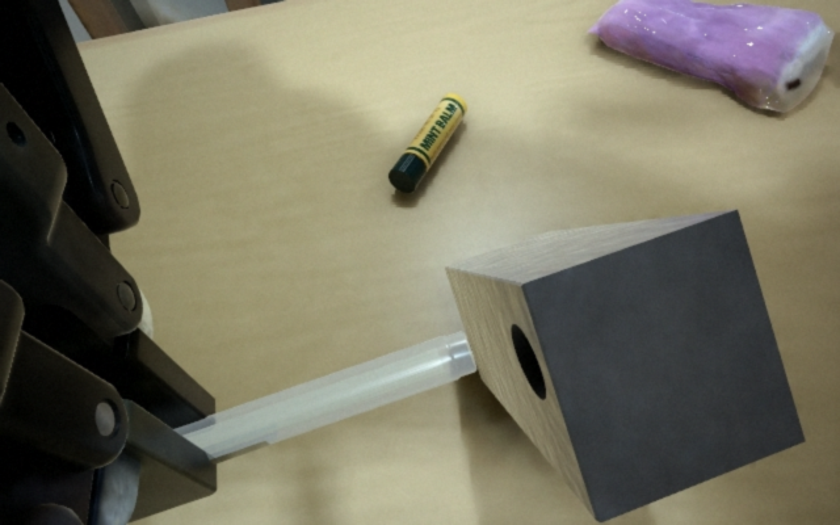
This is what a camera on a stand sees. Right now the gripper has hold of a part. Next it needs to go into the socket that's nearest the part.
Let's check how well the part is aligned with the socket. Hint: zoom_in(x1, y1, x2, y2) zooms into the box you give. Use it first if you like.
zoom_in(340, 180, 670, 510)
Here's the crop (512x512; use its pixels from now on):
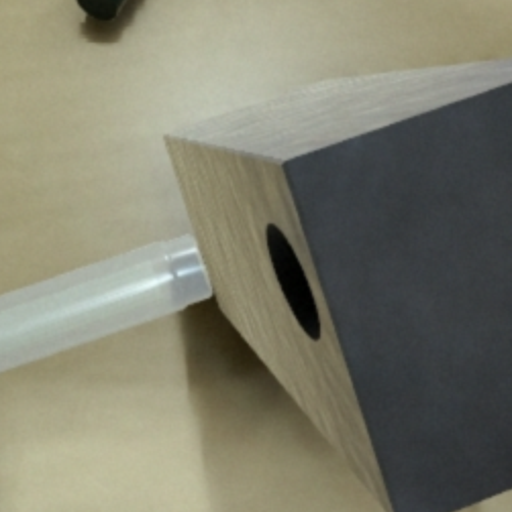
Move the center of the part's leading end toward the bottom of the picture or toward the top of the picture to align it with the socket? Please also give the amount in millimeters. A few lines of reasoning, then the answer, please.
Leading end at (202,264), socket at (291,280)
Gap along the axis ≈ 9.5 mm
Pushed straight in, it lands at (262,242)
Its miss has a component of 45.4 px toward the top of the picture
Scale that way ≈ 7.34 px/mm
Offset = 45.4 / 7.34 = 6.2 mm
Final answer: down, 6.2 mm
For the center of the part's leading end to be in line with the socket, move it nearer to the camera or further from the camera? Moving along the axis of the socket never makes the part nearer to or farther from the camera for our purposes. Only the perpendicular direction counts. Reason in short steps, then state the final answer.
Leading end at (202,264), socket at (291,280)
Gap along the axis ≈ 9.5 mm
Pushed straight in, it lands at (262,242)
Its miss has a component of 12.7 px further from the camera
Scale that way ≈ 1.54 px/mm
Offset = 12.7 / 1.54 = 8.2 mm
Final answer: nearer
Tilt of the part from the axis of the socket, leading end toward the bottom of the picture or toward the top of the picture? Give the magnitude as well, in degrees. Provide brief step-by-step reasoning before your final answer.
Leading end at (202,264)
20 mm back along its center line: (71,309)
If it were straight, that would be at (71,310)
The difference has a component of 1.6 px toward the top of the picture
At about 7.09 px/mm, that's 1.6 / 7.09 = 0.2 mm
Its rear end leans asin(0.2 / 20) = 1° that way, so its leading end points toward the bottom of the picture
Final answer: down, 1°
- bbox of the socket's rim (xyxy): [266, 223, 320, 340]
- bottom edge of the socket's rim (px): (315,340)
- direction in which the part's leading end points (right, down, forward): [0.95, -0.32, 0.04]
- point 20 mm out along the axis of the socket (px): (150,331)
